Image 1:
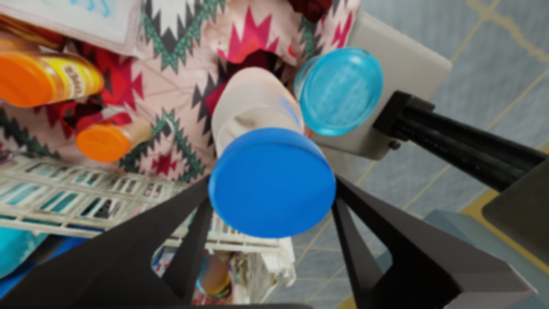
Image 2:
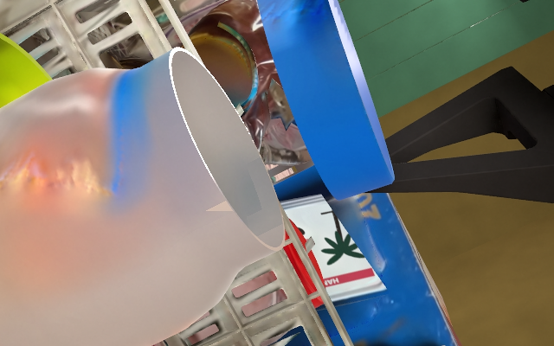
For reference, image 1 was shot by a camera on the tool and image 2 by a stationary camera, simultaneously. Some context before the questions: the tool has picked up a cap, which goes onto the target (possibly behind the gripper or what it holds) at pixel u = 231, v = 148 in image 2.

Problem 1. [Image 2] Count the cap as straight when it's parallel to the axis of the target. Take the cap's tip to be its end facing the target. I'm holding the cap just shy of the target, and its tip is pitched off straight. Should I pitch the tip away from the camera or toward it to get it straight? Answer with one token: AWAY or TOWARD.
TOWARD
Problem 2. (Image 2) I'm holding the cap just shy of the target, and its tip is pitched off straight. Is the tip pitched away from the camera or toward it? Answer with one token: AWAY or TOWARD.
AWAY
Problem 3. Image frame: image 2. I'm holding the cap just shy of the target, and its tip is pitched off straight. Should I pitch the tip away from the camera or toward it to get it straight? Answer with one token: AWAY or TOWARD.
TOWARD
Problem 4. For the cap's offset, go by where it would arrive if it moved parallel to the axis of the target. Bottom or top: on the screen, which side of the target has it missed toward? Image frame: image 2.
top
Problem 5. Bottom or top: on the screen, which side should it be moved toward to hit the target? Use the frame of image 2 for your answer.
bottom
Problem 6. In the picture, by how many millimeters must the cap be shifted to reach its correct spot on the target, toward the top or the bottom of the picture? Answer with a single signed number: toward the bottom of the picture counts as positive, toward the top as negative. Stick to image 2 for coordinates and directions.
+8.0 mm
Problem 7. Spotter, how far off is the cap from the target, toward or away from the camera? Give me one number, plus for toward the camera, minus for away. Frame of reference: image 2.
-4.3 mm
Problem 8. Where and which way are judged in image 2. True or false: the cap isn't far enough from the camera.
False
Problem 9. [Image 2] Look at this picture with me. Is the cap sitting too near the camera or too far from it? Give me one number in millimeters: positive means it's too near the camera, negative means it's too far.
-4.3 mm
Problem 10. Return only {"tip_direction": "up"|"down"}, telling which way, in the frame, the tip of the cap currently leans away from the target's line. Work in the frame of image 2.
{"tip_direction": "up"}
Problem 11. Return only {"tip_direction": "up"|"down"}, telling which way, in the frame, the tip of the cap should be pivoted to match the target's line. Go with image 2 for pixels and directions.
{"tip_direction": "down"}
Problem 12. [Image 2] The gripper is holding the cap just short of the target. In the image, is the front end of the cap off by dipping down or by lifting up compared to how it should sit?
up
